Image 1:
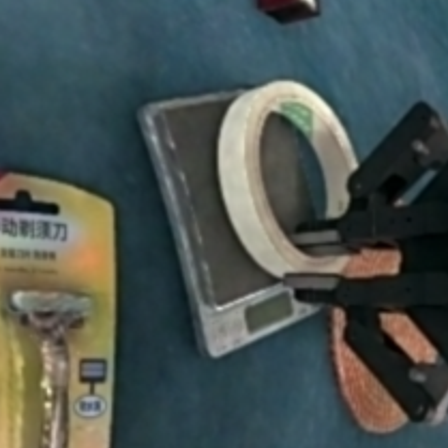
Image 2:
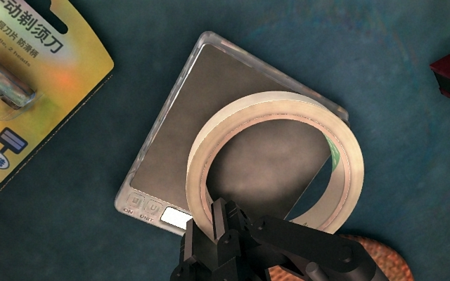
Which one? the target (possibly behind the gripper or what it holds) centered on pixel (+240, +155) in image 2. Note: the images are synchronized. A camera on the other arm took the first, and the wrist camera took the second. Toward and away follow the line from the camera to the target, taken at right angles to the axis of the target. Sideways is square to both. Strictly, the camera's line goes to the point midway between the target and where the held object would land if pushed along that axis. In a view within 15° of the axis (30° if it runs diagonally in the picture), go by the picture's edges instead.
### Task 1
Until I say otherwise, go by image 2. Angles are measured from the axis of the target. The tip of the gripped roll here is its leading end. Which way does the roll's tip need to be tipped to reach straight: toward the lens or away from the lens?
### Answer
Toward the lens, by 2°.
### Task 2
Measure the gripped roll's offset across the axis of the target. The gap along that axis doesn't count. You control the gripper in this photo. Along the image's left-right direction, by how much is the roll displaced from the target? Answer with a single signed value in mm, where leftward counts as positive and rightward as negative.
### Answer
-12.4 mm
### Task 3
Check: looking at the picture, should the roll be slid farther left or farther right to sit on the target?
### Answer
Farther left
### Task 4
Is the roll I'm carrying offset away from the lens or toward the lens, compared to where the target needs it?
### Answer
It's offset away from the lens.
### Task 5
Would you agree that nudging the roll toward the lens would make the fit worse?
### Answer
No
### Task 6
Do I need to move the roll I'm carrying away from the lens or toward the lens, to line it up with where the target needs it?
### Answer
I need to move it toward the lens.
